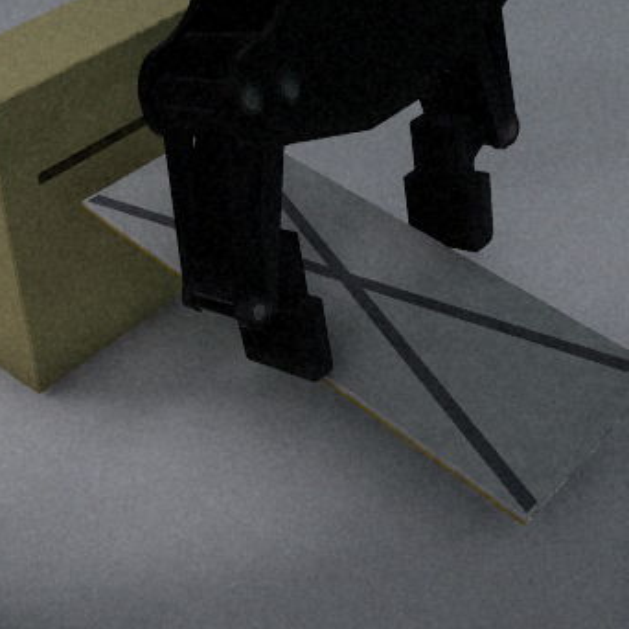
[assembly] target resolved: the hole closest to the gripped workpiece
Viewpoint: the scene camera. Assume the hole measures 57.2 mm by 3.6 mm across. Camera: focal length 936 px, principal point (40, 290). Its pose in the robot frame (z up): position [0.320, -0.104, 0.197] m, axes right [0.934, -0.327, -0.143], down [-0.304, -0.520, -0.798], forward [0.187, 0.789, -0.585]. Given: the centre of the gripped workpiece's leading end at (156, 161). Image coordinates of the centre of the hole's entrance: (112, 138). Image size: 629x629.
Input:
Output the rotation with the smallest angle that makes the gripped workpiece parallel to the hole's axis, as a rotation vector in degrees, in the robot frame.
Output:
[-11, -4, 1]
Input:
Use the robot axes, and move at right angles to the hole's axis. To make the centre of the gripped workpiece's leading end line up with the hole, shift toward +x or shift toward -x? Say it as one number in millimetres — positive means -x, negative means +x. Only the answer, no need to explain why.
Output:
0.0
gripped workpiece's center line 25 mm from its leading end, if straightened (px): (227, 187)
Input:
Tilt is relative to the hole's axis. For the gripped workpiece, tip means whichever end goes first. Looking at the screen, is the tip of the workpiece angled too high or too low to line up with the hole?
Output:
Too high
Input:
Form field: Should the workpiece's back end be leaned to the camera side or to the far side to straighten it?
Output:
The back end should be leaned 6° to the camera side.
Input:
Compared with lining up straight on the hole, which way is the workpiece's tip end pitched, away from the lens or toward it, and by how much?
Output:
Toward the lens, 6°
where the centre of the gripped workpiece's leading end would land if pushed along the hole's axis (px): (113, 144)
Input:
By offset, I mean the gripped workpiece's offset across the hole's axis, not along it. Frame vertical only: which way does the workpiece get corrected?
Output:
Toward the top
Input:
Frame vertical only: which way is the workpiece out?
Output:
Toward the bottom
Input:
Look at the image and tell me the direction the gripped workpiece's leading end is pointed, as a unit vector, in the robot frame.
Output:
[-0.34, 0.92, 0.20]
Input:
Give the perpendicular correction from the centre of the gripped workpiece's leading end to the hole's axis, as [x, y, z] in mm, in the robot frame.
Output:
[0.0, 0.0, 2.0]
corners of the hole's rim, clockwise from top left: (37, 174), (179, 95), (180, 105), (39, 185)
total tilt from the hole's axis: 12°
